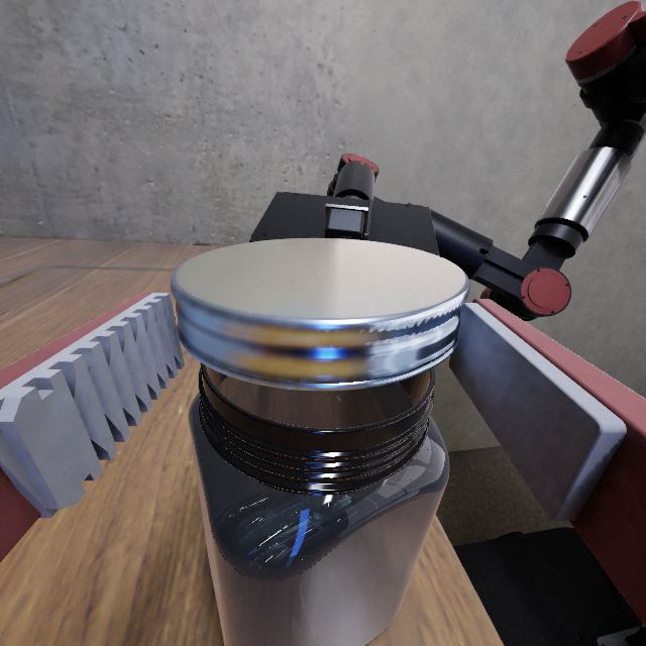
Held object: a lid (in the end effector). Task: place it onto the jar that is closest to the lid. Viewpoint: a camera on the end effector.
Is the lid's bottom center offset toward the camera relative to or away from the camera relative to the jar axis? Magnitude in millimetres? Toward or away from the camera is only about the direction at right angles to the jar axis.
toward, 0.8 mm
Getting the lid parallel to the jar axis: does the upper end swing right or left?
right
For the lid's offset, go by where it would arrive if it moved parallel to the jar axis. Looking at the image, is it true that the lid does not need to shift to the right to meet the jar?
No
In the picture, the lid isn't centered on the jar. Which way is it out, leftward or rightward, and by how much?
Leftward, 0.7 mm
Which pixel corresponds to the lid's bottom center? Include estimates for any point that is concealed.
(320, 311)
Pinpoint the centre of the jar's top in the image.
(319, 347)
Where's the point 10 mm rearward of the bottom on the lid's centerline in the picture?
(321, 281)
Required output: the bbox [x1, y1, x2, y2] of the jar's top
[200, 304, 435, 433]
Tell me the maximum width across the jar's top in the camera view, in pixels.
236 px
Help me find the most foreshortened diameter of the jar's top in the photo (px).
127 px
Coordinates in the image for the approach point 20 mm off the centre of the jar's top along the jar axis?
(324, 292)
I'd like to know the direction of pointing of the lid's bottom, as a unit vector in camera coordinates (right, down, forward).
[-0.01, 0.90, 0.43]
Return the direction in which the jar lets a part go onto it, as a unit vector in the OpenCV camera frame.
[-0.08, 0.90, 0.43]
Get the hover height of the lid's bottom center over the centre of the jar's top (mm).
13.8 mm
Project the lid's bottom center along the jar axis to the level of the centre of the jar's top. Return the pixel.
(317, 348)
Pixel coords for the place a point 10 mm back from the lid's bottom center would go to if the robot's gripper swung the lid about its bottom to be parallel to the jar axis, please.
(323, 281)
